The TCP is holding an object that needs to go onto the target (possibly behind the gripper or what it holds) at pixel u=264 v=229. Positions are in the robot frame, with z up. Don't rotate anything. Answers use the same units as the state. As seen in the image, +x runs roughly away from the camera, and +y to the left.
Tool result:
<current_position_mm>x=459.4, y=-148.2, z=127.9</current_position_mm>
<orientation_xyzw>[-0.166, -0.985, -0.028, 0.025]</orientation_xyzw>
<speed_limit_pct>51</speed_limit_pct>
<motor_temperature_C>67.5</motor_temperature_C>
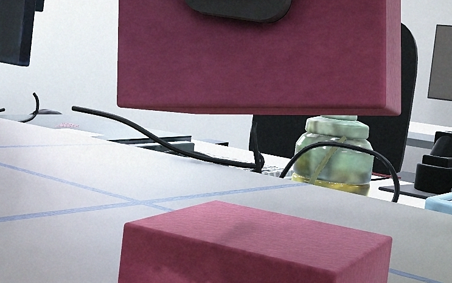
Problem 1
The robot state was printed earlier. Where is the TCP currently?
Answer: x=459.4, y=-148.2, z=127.9
